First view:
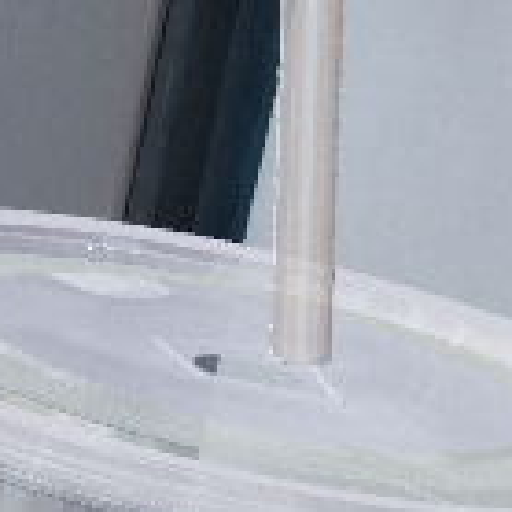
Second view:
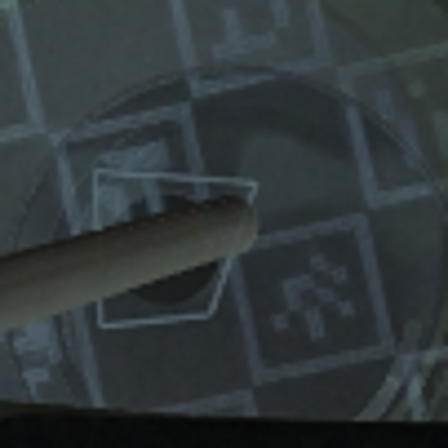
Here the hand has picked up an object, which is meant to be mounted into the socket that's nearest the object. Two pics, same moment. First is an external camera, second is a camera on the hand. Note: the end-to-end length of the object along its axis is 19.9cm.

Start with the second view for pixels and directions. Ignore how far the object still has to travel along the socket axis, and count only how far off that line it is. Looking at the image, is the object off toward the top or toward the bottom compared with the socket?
It's off toward the top of the image.

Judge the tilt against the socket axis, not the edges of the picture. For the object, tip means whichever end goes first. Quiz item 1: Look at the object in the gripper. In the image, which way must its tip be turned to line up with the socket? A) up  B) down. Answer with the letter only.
B

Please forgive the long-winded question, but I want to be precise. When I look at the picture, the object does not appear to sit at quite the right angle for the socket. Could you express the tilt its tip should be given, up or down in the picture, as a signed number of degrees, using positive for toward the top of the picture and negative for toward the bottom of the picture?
-6°

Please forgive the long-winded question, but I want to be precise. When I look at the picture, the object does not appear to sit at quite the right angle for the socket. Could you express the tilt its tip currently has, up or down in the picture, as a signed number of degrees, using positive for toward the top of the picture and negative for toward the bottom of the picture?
+6°

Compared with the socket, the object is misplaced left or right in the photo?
Right

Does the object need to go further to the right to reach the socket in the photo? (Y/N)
N

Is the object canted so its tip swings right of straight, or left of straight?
Right

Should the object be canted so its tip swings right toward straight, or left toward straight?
Left
